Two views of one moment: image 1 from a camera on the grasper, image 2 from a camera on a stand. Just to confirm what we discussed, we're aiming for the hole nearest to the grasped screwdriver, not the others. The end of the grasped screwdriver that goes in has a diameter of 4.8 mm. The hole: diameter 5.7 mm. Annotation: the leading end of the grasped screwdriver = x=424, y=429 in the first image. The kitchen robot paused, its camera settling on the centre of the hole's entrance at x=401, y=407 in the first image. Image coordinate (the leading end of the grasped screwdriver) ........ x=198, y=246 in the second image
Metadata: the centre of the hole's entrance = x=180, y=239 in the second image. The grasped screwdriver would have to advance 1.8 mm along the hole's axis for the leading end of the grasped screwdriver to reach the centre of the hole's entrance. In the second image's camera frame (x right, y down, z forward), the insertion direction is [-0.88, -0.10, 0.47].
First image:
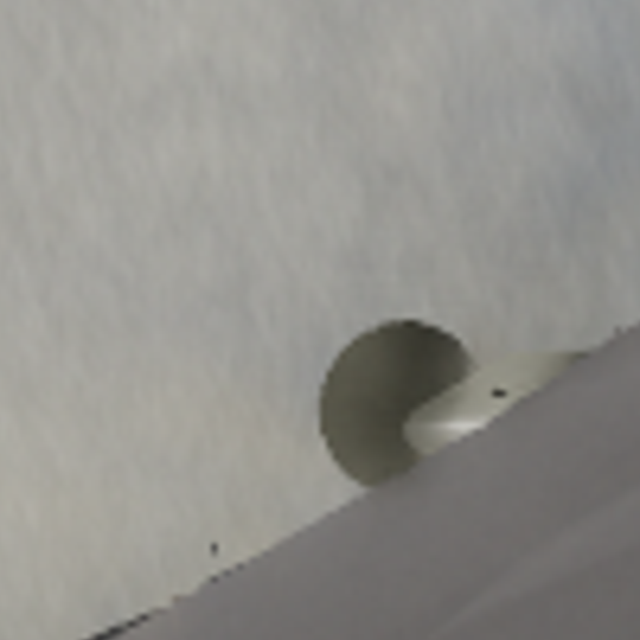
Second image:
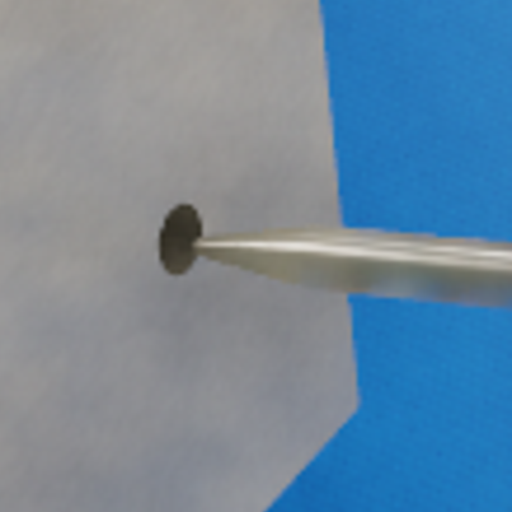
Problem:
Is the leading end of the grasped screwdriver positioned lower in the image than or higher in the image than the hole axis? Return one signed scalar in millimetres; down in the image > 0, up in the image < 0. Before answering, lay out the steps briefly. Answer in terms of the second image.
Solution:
Leading end at x=198, y=246, hole at x=180, y=239
Gap along the axis ≈ 1.8 mm
Pushed straight in, it lands at x=178, y=243
Its miss has a component of 4.0 px down in the image
Scale that way ≈ 13.04 px/mm
Offset = 4.0 / 13.04 = 0.3 mm
=> 0.3
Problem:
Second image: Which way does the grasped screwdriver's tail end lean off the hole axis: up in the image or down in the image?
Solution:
Up
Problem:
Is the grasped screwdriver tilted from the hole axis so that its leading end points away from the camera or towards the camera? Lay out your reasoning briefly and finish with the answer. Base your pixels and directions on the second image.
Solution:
If it were straight, the grasped screwdriver would be seen about 57° from end-on
It's seen about 68° from end-on
Its tail end leans 68 - 57 = 11° away from the camera, so its leading end points towards the camera
=> Towards
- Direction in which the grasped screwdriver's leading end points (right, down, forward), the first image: [-0.37, -0.01, 0.93]
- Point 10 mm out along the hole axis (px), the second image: x=294, y=255
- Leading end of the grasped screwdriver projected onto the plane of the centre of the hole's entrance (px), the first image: x=406, y=417
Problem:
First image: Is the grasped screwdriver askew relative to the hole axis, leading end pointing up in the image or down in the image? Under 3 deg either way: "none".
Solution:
Down
